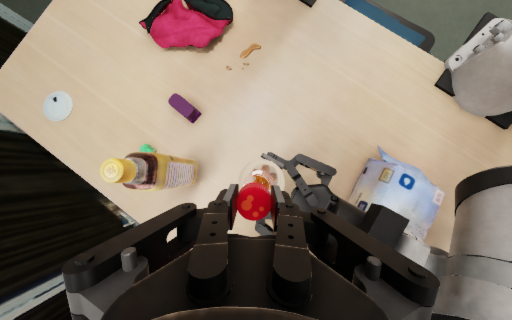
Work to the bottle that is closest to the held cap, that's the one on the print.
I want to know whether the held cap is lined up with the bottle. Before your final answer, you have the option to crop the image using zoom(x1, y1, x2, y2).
zoom(220, 150, 320, 250)
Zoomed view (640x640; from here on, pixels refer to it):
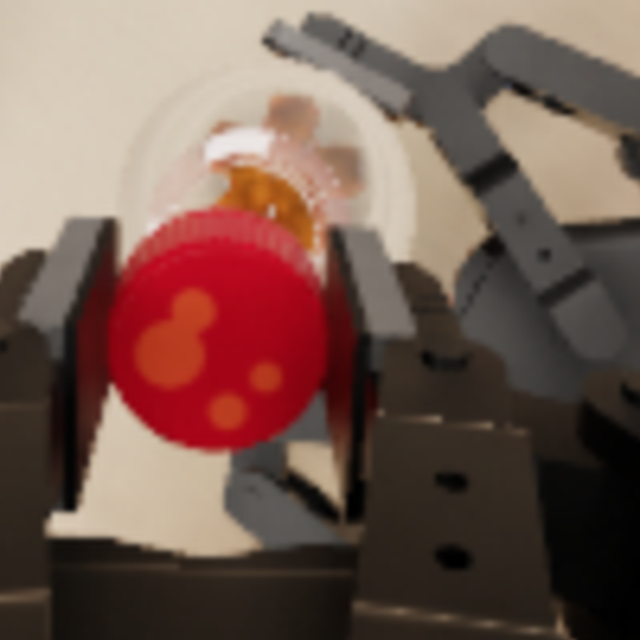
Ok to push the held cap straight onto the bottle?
No. Tilt the held cap's rear end 3 degrees left and 12 degrees up in the image, pivoting on its leading end. Shift the held cap 3.1 mm right and 8.8 mm up in the image. Then guide it straight on.
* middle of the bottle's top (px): [243, 239]
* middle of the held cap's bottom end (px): [219, 307]
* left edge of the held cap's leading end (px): [114, 309]
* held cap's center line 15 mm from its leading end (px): [218, 349]
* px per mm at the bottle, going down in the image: 6.8
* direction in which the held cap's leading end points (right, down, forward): [-0.01, -0.14, 0.99]
